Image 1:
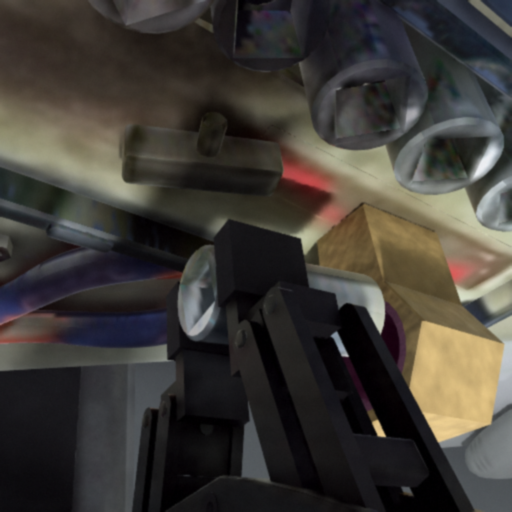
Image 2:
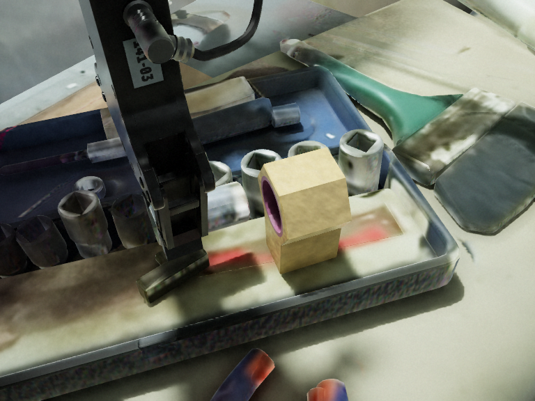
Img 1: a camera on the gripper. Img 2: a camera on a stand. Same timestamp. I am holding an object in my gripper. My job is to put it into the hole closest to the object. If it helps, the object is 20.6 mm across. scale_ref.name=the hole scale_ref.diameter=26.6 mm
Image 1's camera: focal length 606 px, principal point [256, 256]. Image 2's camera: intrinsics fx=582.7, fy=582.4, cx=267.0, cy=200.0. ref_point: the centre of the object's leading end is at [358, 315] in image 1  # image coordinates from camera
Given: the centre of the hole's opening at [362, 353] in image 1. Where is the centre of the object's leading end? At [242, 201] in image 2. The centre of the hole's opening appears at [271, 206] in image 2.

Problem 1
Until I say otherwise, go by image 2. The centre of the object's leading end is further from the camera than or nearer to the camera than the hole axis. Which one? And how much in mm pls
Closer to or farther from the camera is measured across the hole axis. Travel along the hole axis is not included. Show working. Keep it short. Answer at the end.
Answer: Image 2: leading end at [242, 201], hole at [271, 206]
Image 1: leading end at [358, 315], hole at [362, 353]
Let g be the gap along the axis, d the offset away from image 2's camera, and s the offset downward in image 2
s ≈ -6.5 mm
In image 2 it looks 13.2 mm out along the axis: 0.98 g + 0.21 d = 13.2
In image 1 it looks -8.9 mm across the axis (down is positive): -0.99 d - 0.16 s = -8.9
Solving: g = 11.3 mm, d = 10.0 mm
Final answer: Further, 10.0 mm
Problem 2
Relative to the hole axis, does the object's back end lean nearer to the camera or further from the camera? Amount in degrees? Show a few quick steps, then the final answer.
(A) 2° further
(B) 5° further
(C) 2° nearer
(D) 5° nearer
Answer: If it were straight, the object would be seen about 80° from end-on
It's seen about 75° from end-on
Its back end leans 80 - 75 = 5° nearer to the camera, so its leading end points further from the camera
Final answer: D
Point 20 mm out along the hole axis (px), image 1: [304, 339]
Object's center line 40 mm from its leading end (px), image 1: [217, 294]
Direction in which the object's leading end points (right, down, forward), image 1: [0.85, 0.16, 0.51]
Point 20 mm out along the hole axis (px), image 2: [232, 217]
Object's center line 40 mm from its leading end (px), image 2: [164, 222]
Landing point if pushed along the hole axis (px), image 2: [264, 195]
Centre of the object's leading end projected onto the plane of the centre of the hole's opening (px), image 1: [390, 324]
